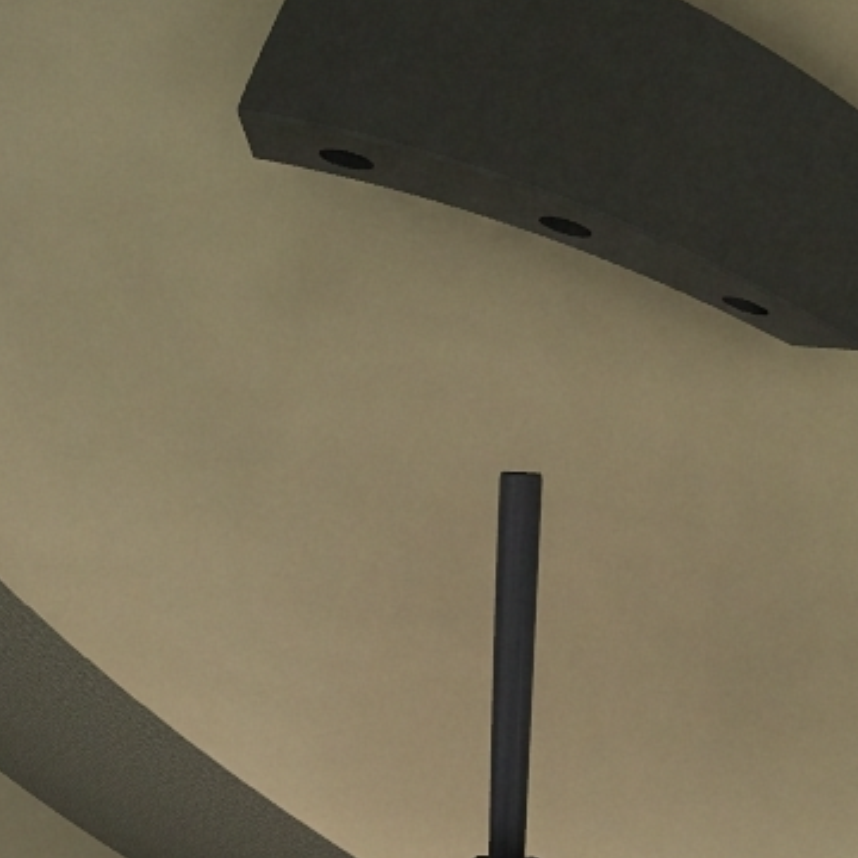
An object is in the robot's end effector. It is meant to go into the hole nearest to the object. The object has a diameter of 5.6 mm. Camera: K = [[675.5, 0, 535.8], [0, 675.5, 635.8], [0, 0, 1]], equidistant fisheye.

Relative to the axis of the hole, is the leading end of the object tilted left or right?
Left
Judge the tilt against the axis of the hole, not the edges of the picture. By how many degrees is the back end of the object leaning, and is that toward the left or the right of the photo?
14°, toward the right.
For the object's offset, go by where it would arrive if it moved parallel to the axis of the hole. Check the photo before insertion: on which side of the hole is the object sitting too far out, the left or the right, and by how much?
The right, 4 mm
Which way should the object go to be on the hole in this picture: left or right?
left
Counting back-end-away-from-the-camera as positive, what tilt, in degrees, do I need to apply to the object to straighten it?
4 degrees
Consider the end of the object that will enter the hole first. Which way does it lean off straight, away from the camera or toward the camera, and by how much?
Away from the camera, 4°
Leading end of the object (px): [521, 472]
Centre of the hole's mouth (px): [565, 227]
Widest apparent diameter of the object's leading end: 44 px
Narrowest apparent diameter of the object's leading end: 1 px
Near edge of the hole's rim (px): [567, 219]
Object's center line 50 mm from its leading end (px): [507, 819]
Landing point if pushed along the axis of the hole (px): [594, 236]
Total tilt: 14°
